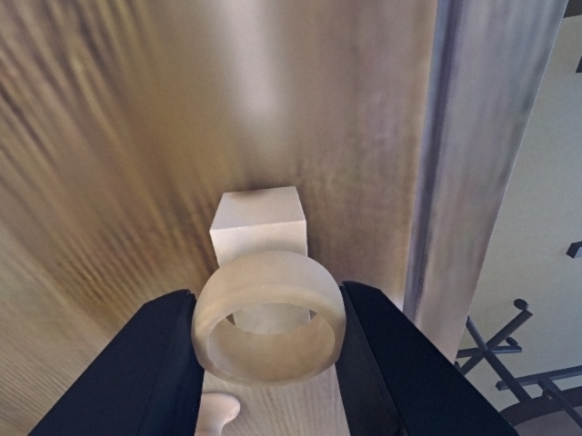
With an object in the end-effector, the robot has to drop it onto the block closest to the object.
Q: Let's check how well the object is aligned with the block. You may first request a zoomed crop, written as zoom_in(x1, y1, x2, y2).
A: zoom_in(170, 130, 470, 430)
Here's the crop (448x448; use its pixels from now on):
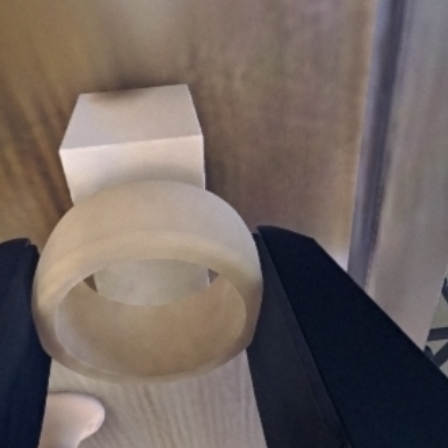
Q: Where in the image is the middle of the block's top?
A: (147, 246)
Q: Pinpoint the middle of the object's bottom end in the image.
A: (151, 255)
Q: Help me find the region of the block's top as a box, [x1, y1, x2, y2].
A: [57, 135, 210, 327]
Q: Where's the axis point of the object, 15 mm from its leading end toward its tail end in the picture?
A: (152, 323)
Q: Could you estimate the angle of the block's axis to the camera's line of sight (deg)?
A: 47°
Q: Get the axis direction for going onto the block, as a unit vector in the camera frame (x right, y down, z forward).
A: [-0.10, -0.49, 0.87]
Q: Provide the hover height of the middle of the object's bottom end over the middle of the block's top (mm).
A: 9.8 mm
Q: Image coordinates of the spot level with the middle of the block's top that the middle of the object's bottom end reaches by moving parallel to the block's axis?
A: (150, 222)
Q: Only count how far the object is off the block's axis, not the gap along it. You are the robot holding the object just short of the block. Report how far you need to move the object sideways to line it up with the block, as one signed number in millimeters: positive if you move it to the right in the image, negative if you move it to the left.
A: -0.8 mm
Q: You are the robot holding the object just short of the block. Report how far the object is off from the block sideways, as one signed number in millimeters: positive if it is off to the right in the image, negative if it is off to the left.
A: +0.8 mm
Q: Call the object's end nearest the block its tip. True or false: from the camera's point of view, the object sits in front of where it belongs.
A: True
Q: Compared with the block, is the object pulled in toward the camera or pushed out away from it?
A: Pulled in
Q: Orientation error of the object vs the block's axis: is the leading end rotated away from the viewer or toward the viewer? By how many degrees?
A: 0°
